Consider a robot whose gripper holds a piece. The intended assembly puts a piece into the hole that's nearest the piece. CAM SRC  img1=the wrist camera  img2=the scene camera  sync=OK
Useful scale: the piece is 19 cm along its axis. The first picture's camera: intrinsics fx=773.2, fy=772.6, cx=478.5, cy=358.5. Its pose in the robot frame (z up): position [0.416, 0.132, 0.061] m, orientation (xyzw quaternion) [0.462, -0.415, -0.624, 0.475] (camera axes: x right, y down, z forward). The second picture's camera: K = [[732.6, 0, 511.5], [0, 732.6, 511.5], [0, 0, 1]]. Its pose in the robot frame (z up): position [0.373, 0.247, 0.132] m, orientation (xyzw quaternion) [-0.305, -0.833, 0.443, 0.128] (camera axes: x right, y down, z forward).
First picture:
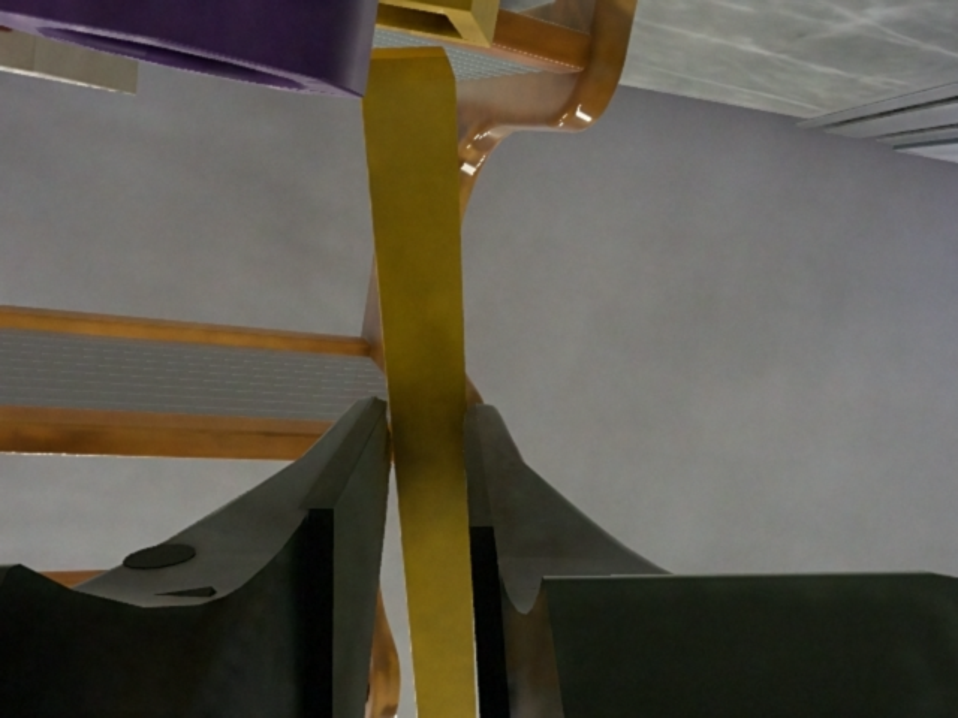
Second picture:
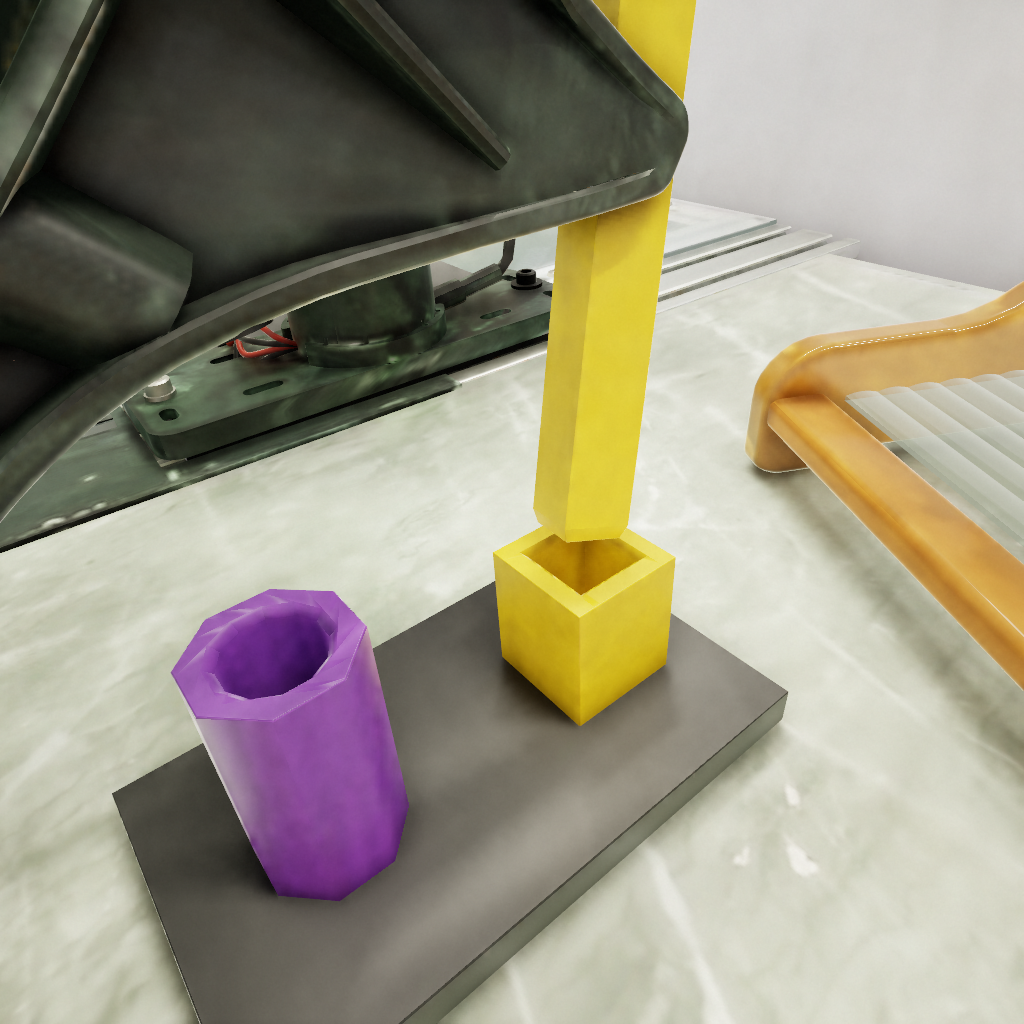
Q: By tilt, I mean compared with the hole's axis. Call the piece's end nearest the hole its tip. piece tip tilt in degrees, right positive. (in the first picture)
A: -13
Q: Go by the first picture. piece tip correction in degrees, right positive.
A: 13
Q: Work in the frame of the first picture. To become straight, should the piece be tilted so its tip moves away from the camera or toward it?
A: It should be tilted so its tip moves away from the camera.
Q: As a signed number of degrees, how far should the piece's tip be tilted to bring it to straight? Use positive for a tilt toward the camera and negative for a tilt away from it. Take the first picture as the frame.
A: -15°
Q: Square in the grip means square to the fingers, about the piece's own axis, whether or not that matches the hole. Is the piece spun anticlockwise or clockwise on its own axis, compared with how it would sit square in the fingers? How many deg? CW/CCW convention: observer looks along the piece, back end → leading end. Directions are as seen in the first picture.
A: 5° clockwise
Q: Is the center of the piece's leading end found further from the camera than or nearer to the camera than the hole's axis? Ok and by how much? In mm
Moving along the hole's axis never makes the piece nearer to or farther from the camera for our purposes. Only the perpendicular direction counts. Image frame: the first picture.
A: 0.1 mm further
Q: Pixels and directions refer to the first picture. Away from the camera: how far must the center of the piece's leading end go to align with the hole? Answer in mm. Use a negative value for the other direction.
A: -0.1
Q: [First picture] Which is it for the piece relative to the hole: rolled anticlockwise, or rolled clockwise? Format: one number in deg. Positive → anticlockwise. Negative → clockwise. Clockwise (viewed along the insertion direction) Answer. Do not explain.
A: -14
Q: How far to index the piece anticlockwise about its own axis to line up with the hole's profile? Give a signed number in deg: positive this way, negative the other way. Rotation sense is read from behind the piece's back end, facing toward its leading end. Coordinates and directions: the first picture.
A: 14
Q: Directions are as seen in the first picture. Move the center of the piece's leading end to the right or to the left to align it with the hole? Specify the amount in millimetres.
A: 2.0 mm left
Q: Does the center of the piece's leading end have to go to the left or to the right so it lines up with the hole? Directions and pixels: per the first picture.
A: left
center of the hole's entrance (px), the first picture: (397, 17)
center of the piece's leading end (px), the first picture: (405, 52)
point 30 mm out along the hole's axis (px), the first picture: (366, 218)
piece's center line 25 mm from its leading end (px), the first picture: (415, 211)
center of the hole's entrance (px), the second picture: (582, 554)
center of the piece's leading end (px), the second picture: (578, 530)
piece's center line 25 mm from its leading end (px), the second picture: (591, 404)
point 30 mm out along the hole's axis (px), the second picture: (582, 420)
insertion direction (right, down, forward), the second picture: [0.06, 0.82, 0.57]
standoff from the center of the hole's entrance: 4.5 mm
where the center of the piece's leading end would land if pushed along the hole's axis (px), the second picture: (578, 548)
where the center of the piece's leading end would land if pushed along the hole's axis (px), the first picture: (410, 20)
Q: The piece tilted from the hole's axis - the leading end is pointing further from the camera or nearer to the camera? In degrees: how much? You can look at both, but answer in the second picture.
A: 19° nearer
